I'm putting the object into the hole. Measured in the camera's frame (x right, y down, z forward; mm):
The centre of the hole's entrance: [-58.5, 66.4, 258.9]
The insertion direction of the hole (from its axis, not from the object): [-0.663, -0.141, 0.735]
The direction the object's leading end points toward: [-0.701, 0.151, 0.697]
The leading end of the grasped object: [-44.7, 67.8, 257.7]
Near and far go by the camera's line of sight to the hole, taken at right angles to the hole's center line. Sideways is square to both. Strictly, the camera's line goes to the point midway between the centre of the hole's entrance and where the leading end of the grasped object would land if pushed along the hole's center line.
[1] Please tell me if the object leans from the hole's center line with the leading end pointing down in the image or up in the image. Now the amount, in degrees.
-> down, 15.4°
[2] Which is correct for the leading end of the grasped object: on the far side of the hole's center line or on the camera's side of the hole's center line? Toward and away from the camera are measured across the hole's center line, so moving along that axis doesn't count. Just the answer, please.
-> far side
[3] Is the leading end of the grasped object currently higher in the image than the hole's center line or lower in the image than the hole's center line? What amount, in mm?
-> higher, 5.6 mm
